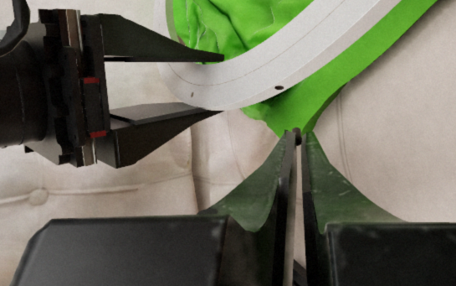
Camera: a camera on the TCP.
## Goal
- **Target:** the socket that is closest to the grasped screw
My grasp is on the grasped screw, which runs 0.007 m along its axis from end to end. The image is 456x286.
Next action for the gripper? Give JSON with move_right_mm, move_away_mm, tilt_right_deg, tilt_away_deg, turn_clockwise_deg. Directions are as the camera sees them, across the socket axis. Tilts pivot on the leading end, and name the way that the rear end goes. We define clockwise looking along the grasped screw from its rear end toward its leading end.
{"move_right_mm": -7.5, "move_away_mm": 3.6, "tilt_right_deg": -1, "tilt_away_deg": 26, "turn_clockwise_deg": 0}
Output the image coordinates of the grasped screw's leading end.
(296, 130)
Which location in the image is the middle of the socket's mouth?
(279, 87)
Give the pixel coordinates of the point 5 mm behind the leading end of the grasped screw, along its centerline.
(296, 139)
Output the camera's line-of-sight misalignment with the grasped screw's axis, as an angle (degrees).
44
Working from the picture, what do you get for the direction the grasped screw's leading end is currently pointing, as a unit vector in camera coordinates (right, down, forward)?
[-0.04, -0.67, 0.74]
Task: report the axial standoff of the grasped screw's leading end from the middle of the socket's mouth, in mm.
22.7
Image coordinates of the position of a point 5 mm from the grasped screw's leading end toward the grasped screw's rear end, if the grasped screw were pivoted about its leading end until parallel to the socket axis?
(296, 141)
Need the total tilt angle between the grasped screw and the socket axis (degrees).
26
